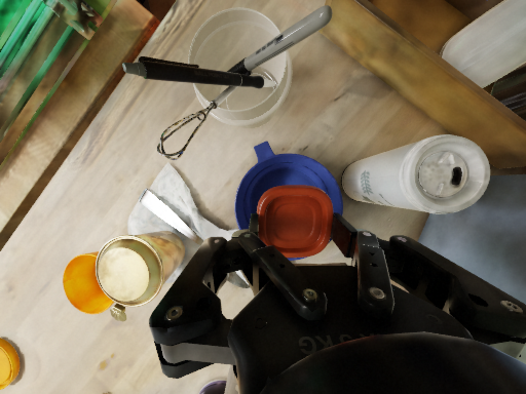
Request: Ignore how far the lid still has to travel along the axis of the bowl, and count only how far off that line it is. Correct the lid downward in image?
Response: No
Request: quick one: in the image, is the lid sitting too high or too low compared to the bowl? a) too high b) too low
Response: b
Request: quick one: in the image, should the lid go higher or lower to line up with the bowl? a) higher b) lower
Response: a
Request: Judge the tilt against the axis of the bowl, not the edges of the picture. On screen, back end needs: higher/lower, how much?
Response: Higher, 11.8°
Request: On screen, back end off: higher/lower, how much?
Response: Lower, 11.8°
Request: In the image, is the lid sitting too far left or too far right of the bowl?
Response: Right
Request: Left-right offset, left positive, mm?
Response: -5 mm
